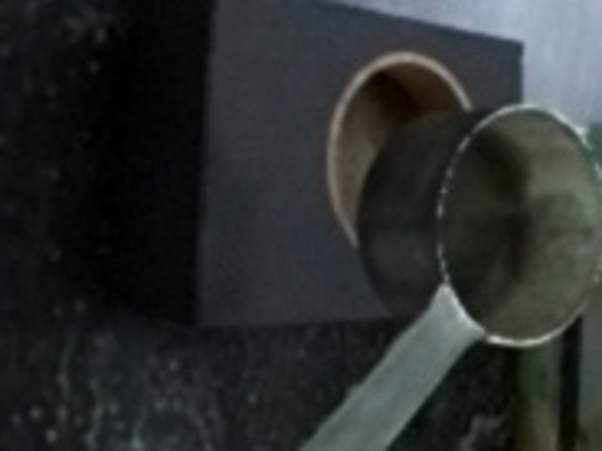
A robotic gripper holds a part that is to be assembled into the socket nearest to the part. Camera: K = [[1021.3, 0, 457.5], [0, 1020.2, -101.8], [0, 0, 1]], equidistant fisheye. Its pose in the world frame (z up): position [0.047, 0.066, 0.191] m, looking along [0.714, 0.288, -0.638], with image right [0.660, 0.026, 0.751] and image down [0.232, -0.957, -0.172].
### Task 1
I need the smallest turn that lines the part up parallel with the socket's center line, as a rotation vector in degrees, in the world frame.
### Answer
[0, 7, 0]
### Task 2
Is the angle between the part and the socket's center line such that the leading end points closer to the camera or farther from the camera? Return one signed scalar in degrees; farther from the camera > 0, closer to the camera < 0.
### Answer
+7
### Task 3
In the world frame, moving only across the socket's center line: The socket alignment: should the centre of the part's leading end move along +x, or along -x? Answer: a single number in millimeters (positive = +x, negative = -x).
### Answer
+22
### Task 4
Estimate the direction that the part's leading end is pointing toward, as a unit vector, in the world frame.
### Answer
[0.12, -0.01, -0.99]
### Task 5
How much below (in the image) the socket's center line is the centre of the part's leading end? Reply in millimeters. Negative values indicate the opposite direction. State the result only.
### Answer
+12
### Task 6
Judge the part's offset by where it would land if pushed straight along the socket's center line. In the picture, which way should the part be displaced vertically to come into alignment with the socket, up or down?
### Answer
Up
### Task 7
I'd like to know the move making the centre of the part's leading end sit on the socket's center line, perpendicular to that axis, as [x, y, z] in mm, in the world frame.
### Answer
[22.4, 12.6, 0.0]
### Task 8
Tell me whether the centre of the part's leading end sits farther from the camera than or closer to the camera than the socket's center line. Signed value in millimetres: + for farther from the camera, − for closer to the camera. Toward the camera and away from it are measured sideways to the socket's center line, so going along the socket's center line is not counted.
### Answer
-22
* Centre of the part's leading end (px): [439, 222]
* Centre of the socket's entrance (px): [410, 162]
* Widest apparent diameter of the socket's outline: 200 px
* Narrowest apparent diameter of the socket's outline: 141 px
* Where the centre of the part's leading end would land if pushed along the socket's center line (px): [334, 215]
